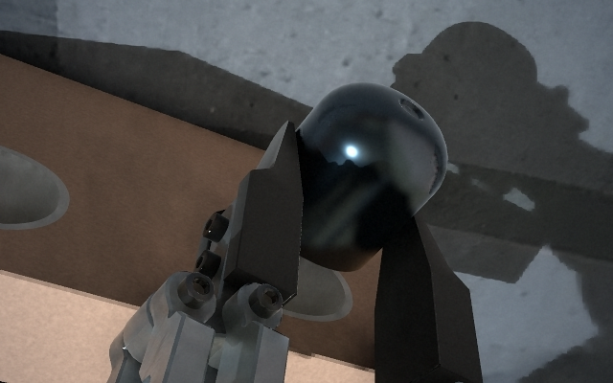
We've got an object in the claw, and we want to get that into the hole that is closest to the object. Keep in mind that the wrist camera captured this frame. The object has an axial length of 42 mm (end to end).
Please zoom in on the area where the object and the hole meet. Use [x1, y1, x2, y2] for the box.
[100, 20, 450, 370]
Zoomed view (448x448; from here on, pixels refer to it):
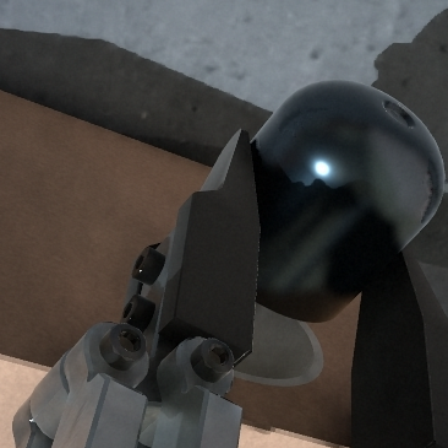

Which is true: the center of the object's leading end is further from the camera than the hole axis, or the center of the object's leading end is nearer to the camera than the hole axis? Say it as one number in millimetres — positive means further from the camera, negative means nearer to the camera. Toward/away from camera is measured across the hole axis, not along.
4.7

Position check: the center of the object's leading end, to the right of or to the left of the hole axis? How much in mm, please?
right, 0.4 mm

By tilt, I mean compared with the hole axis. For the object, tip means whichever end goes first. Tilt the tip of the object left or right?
Right

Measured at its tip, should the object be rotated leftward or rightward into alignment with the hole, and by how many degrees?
Rightward, 11°

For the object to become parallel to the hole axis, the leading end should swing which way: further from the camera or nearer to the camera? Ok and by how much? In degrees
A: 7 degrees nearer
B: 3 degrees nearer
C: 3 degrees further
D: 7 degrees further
A

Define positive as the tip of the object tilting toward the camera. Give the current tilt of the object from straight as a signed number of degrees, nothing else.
-7

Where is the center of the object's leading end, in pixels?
[270, 258]

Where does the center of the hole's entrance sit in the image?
[233, 322]

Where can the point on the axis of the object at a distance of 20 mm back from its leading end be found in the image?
[328, 193]

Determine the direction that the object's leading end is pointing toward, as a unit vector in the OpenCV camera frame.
[-0.56, 0.66, 0.51]

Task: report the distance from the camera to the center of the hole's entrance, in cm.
18.1 cm

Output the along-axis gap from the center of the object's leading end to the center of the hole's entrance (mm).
15.0 mm

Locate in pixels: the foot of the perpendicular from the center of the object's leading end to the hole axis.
[263, 266]

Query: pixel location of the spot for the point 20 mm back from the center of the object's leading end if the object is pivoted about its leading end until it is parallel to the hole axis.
[314, 178]
